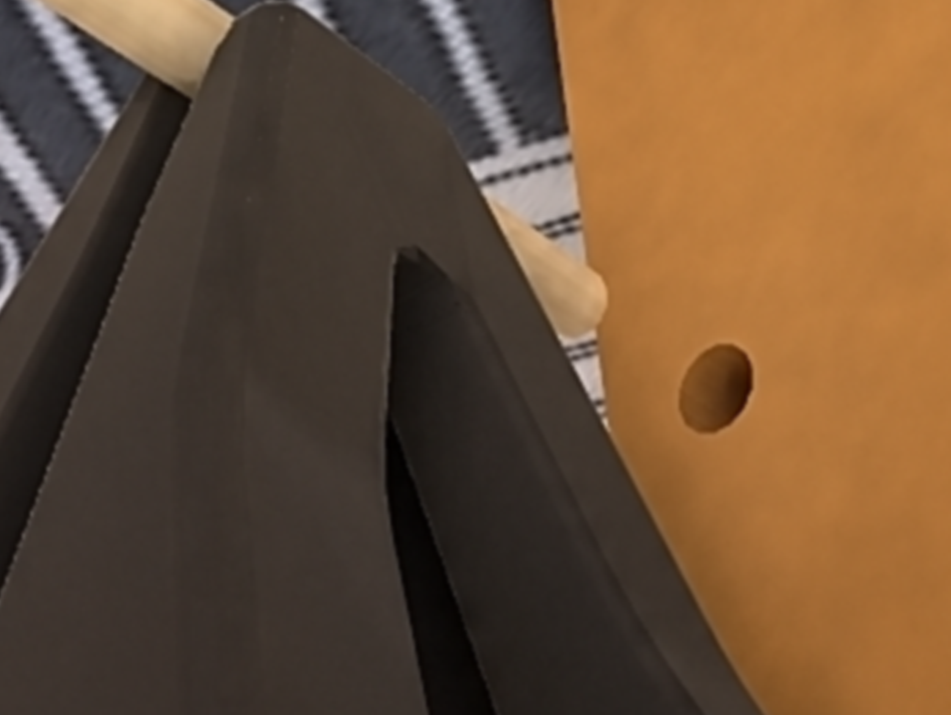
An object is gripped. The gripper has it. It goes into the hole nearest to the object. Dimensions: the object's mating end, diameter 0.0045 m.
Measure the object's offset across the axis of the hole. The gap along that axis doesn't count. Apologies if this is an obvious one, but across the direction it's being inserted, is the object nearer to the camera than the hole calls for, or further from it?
nearer

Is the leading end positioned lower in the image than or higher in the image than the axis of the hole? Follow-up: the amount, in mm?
lower, 0.4 mm

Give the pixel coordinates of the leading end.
(583, 308)

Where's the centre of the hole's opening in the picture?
(715, 388)

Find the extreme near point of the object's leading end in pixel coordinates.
(605, 323)

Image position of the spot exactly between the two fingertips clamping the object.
(296, 87)

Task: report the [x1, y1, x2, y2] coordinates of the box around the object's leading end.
[554, 274, 612, 343]

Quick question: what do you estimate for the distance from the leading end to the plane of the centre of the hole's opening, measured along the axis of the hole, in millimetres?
14.8 mm

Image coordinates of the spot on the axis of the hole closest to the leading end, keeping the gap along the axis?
(569, 291)

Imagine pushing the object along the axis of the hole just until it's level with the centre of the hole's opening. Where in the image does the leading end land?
(730, 405)
